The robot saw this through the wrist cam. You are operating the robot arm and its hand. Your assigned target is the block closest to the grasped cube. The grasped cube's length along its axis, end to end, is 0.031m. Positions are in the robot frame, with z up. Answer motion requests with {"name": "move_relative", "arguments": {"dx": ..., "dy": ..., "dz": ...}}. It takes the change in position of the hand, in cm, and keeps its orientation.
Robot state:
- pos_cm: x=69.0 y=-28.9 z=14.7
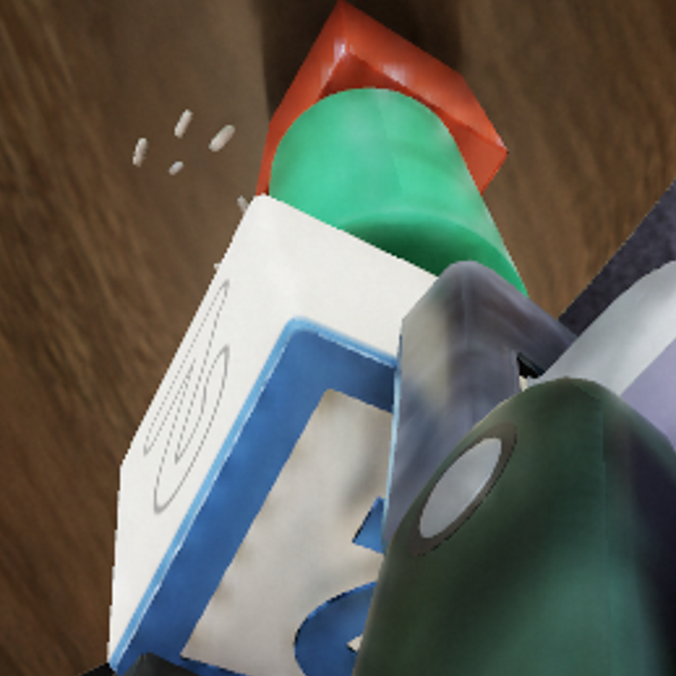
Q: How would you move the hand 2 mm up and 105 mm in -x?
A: {"name": "move_relative", "arguments": {"dx": -10.5, "dy": 0.0, "dz": 0.2}}
